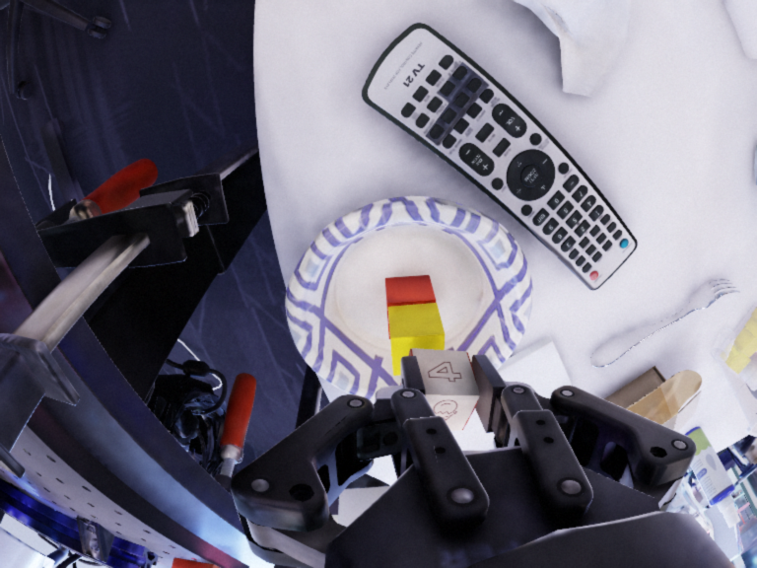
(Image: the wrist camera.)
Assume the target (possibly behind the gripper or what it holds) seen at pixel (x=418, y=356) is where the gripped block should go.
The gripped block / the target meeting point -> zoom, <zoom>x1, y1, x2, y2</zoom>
<zoom>340, 270, 520, 450</zoom>
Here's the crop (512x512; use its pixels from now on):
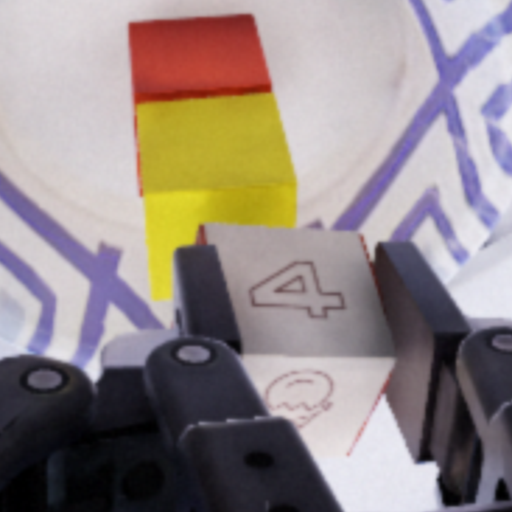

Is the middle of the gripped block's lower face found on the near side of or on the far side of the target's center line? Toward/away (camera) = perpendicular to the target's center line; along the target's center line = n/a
Near side

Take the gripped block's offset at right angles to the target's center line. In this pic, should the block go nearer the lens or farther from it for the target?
Farther

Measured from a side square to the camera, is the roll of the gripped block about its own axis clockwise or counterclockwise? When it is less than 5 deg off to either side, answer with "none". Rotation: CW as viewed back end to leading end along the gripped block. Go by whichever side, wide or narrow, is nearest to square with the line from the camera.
Clockwise

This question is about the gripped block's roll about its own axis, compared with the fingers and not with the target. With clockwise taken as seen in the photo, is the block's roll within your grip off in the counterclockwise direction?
No

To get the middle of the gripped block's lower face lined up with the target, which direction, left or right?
Left

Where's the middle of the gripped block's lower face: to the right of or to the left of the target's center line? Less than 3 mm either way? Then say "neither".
Right

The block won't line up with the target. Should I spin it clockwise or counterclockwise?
Spin it 13° counterclockwise.

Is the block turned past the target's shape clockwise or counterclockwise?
clockwise
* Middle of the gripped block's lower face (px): [263, 282]
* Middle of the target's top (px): [222, 245]
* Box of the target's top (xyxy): [142, 181, 299, 303]
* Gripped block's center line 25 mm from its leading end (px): [285, 391]
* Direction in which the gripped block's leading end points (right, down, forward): [-0.04, -0.55, 0.84]

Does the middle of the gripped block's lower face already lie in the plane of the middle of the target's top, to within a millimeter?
No
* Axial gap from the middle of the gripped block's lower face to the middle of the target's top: 14.9 mm
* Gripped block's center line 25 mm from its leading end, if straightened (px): [283, 391]
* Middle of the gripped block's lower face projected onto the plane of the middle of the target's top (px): [252, 225]
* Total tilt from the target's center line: 1 deg
